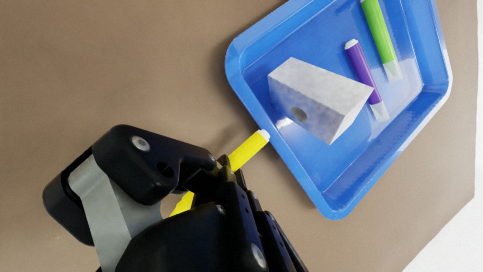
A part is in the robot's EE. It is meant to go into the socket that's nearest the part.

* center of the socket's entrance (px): [299, 114]
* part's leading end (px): [267, 132]
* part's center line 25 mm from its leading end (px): [247, 150]
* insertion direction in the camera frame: [0.76, -0.63, 0.16]
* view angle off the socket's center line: 60°
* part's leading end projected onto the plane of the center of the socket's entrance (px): [294, 109]
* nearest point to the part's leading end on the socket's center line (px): [271, 138]
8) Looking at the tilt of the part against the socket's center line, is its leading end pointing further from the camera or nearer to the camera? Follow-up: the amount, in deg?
nearer, 6°
